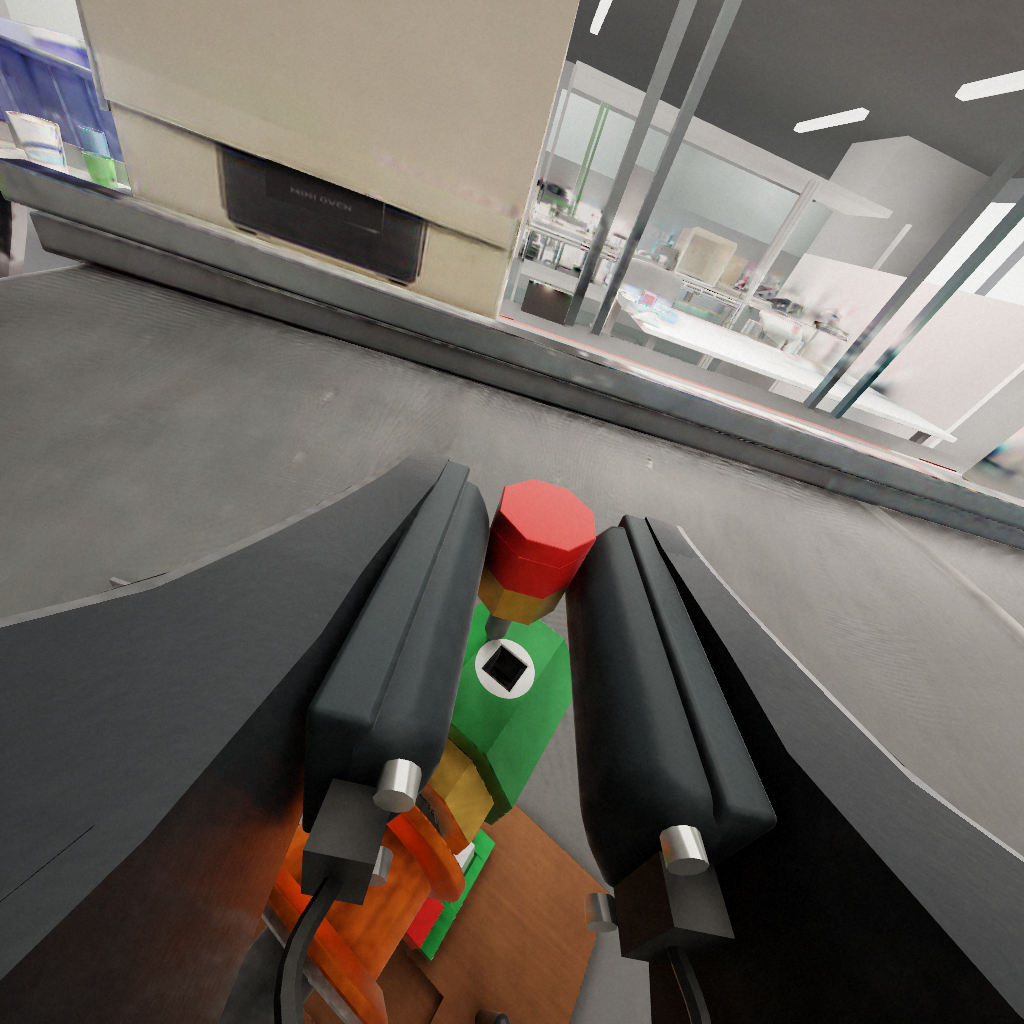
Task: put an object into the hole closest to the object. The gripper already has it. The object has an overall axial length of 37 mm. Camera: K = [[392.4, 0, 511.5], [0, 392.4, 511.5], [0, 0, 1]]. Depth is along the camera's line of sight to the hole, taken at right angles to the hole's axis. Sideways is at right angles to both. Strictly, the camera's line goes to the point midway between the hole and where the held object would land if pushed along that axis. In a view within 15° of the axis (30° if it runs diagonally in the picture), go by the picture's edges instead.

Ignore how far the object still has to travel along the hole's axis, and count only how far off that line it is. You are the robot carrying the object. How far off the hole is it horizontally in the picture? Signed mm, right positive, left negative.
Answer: -5.6 mm

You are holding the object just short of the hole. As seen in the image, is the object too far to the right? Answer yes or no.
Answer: No

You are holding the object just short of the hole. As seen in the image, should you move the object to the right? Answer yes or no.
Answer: Yes

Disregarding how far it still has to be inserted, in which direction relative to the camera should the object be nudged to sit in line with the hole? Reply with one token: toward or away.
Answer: toward
